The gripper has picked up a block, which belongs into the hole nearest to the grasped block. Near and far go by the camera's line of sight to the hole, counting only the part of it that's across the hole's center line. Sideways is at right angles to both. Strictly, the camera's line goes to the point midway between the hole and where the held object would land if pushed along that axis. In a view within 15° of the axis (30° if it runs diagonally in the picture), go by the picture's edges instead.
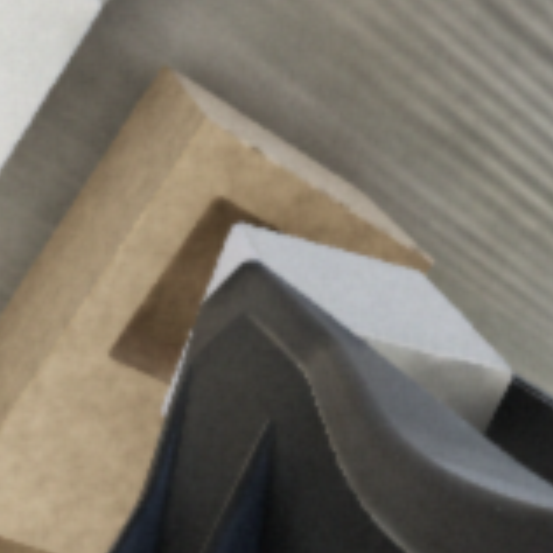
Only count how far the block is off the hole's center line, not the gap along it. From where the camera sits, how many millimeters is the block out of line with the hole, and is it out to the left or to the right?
5 mm, to the right
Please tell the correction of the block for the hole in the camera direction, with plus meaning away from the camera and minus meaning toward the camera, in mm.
+3 mm
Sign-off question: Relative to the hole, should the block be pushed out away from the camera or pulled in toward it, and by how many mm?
Out away from the camera, 3 mm
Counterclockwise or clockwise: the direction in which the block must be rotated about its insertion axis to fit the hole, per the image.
clockwise
